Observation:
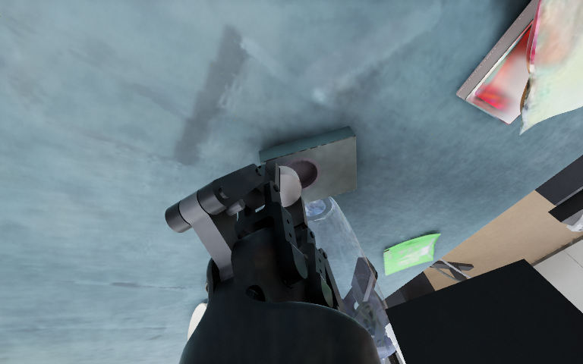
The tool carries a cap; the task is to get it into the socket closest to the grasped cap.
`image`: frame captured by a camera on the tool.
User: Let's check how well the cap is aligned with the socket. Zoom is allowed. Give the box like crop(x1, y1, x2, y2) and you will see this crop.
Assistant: crop(210, 90, 350, 230)
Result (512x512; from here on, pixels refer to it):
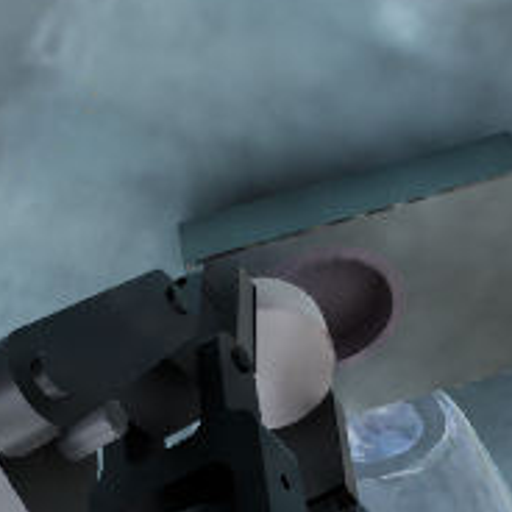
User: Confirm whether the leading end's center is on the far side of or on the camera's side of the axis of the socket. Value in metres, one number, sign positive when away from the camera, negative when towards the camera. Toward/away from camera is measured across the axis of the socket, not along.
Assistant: -0.013
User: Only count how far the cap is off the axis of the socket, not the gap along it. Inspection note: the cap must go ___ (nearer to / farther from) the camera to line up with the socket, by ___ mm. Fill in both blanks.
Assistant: Farther from, 13 mm
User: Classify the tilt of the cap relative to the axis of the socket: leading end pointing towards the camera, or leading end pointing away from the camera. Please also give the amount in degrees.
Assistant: 15° away
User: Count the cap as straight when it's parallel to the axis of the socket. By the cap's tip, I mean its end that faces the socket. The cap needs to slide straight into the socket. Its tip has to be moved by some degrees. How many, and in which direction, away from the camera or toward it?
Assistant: 15 degrees, toward the camera.
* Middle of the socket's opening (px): x=324, y=314
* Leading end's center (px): x=257, y=337
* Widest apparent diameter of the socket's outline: 142 px
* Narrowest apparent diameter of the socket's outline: 103 px
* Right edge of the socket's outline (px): x=392, y=295
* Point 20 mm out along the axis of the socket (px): x=341, y=368
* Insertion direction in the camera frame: [-0.19, -0.67, 0.72]
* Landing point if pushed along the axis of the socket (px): x=247, y=295
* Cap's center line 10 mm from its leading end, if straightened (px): x=264, y=366
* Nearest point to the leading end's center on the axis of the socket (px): x=337, y=355
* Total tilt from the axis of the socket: 15°
